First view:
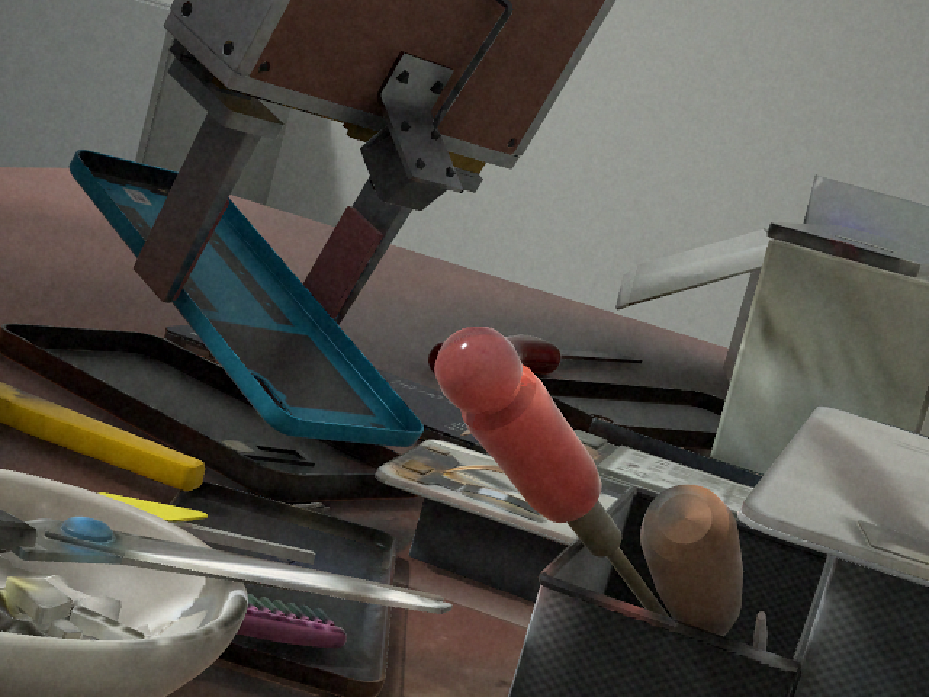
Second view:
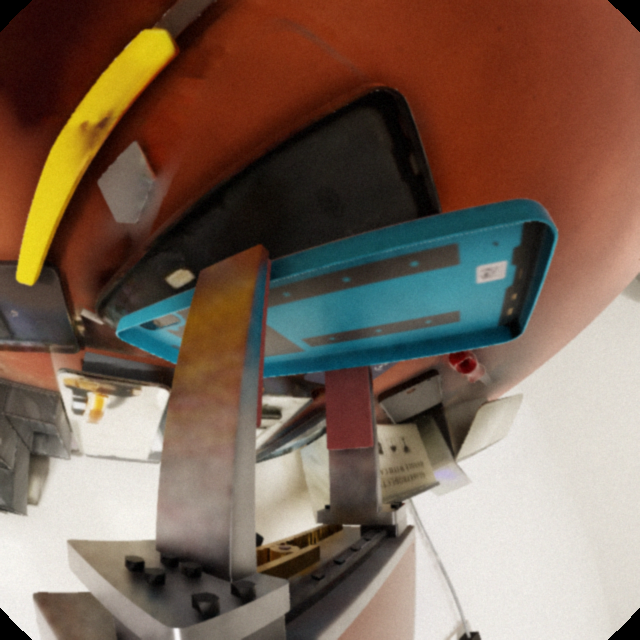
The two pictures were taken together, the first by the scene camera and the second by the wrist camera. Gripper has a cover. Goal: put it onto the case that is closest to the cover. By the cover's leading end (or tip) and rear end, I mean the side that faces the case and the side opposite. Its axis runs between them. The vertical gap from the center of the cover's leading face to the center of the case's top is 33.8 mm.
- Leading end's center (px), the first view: (235, 304)
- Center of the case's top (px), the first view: (207, 395)
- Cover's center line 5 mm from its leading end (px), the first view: (241, 294)
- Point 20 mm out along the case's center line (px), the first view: (220, 344)
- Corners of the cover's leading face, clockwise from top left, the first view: (59, 163), (204, 197), (419, 451), (273, 437)
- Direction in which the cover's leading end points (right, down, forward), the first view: [-0.54, 0.78, 0.33]
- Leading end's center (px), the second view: (307, 319)
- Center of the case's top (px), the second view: (262, 261)
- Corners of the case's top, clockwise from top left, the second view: (86, 313), (398, 74), (446, 226), (199, 373)
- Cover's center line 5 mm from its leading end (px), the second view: (306, 331)
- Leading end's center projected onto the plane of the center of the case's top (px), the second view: (289, 264)
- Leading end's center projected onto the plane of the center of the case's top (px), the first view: (213, 389)
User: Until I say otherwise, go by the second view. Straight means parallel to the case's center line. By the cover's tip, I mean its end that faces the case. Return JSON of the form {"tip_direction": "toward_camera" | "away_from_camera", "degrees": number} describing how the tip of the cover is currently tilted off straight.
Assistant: {"tip_direction": "toward_camera", "degrees": 11.4}
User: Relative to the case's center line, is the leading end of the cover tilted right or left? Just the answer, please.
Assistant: Right
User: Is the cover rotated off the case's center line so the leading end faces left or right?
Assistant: Right
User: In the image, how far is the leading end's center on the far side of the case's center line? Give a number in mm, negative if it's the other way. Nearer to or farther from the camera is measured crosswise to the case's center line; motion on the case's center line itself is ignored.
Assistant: 5.9
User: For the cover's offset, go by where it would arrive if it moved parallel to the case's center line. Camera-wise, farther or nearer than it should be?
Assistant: Farther
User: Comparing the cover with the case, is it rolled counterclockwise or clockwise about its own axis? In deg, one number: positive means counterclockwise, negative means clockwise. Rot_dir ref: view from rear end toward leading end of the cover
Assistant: -1.5
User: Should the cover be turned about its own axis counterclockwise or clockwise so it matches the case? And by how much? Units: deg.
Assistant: Counterclockwise, 1.5 degrees
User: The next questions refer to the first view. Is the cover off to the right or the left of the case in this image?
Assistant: The right
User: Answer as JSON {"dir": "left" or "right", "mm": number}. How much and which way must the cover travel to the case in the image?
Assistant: {"dir": "left", "mm": 1.6}
